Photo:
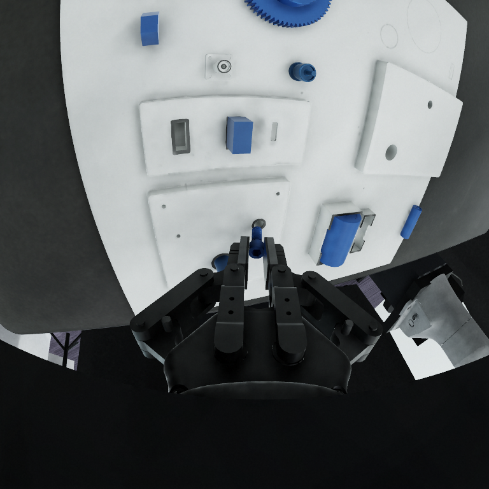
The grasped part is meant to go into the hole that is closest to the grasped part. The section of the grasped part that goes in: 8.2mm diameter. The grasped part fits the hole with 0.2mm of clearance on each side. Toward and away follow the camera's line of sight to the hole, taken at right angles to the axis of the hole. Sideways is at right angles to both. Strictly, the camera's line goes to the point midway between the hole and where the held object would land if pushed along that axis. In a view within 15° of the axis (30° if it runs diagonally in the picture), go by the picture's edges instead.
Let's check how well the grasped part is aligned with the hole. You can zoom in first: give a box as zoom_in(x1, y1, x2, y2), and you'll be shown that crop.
zoom_in(210, 190, 310, 290)
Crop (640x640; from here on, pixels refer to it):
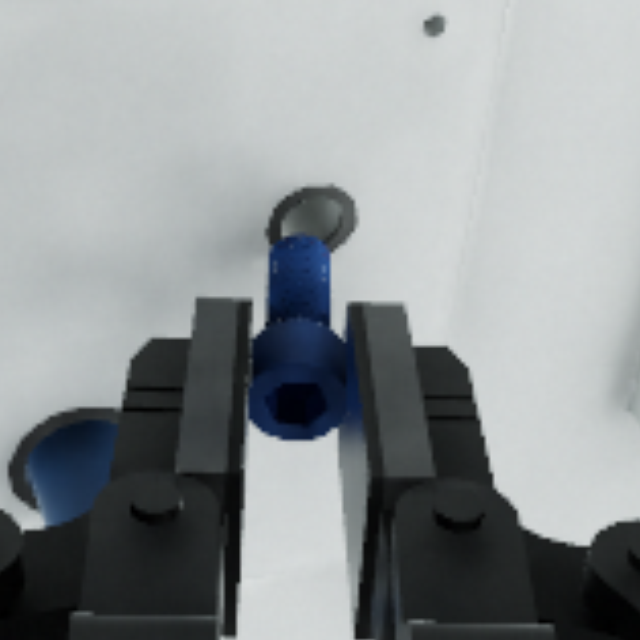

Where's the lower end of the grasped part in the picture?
(299, 256)

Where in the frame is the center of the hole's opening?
(312, 223)

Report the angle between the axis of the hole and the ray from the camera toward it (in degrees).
41

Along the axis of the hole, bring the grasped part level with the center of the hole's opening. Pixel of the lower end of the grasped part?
(285, 231)

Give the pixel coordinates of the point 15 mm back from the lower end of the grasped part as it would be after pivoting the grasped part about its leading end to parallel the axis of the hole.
(338, 327)

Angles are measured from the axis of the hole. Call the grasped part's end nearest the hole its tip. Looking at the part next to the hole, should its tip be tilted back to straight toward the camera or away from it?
Its tip should be tilted back toward the camera.

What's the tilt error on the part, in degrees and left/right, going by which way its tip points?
18° right

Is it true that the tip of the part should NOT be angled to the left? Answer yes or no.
no

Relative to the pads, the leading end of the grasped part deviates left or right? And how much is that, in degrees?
1 degree right

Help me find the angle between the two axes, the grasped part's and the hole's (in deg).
20
